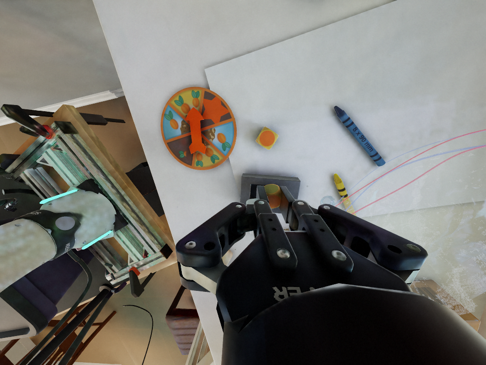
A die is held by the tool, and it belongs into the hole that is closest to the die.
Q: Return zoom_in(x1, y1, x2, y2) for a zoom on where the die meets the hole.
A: zoom_in(210, 140, 310, 240)
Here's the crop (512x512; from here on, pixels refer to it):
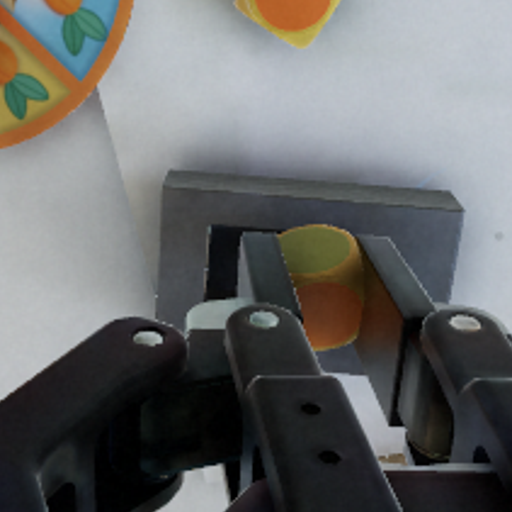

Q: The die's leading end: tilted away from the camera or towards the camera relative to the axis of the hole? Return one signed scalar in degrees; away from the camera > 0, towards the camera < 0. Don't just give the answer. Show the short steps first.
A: Leading end at (307, 261)
10 mm back along its center line: (314, 288)
If it were straight, that would be at (310, 277)
The difference has a component of 11.0 px away from the camera
At about 4.48 px/mm, that's 11.0 / 4.48 = 2.5 mm
Its tail end leans asin(2.5 / 10) = 14° that way, so its leading end points towards the camera
So: -14

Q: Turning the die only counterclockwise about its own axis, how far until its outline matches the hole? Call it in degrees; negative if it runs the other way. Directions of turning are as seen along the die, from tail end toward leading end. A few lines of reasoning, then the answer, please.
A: Across its leading end, its midline runs from (264, 268) to (351, 253)
Matched to the hole, that would run from (264, 259) to (351, 262)
So it's rolled about 13° counterclockwise
So: -13

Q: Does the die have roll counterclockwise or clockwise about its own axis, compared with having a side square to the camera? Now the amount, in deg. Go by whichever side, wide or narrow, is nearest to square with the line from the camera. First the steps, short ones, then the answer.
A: Across its leading end, its midline runs from (264, 268) to (351, 253)
Square to the camera, that would run from (265, 271) to (351, 250)
So it's rolled about 6° clockwise
So: Clockwise, 6°

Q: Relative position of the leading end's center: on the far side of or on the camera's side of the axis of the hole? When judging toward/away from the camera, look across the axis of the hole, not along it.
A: Camera's side

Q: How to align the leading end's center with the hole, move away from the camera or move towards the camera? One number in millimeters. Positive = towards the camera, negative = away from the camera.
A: -6.7

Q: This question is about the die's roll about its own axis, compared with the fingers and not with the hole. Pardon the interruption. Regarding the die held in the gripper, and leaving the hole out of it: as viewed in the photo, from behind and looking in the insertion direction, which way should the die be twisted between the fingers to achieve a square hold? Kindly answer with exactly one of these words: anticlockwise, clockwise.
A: clockwise

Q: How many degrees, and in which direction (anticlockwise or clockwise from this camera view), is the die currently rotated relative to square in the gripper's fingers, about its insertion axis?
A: 13°, anticlockwise

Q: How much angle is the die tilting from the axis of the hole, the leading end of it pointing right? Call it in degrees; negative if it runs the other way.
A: -5
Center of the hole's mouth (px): (249, 269)
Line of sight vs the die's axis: 35°
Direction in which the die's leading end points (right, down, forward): [0.00, -0.52, 0.86]
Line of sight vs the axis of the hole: 21°
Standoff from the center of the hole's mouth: 13.5 mm
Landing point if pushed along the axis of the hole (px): (304, 240)
